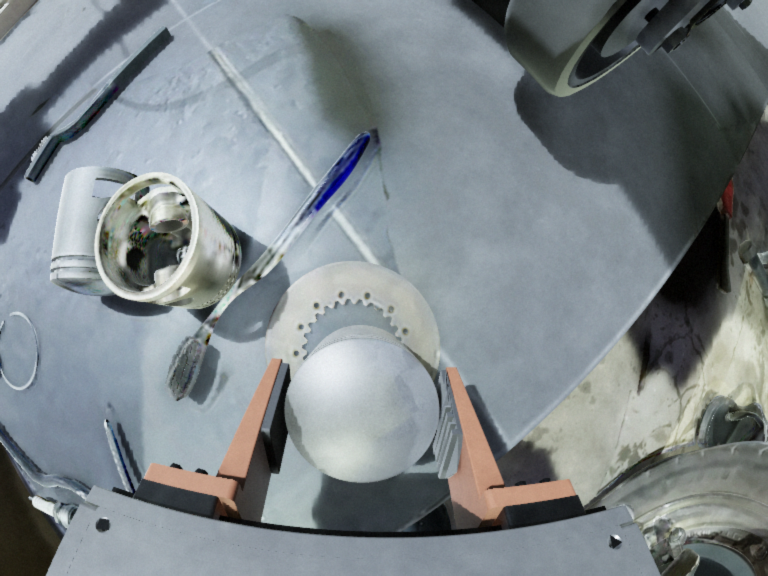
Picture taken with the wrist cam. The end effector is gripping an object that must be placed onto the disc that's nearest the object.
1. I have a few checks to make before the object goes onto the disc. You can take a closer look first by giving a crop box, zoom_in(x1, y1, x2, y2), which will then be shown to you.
zoom_in(150, 190, 510, 550)
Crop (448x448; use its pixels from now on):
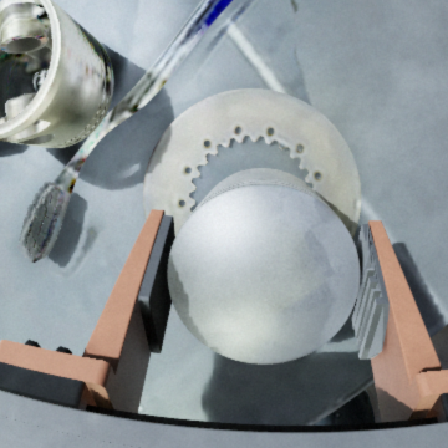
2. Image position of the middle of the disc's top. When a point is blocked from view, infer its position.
(251, 198)
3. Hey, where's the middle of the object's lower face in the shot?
(262, 235)
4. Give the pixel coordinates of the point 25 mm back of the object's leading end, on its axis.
(262, 250)
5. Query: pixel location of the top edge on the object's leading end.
(262, 167)
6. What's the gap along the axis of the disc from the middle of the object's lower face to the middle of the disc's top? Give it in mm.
Hard to tell from nearly end-on: about 0 to 12 mm. A look from the side would settle it.
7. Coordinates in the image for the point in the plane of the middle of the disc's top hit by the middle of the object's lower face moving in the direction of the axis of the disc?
(262, 232)
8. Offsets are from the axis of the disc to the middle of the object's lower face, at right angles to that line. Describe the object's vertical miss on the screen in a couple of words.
Too far down
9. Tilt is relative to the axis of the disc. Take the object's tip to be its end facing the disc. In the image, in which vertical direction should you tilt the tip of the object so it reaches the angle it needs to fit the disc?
Down
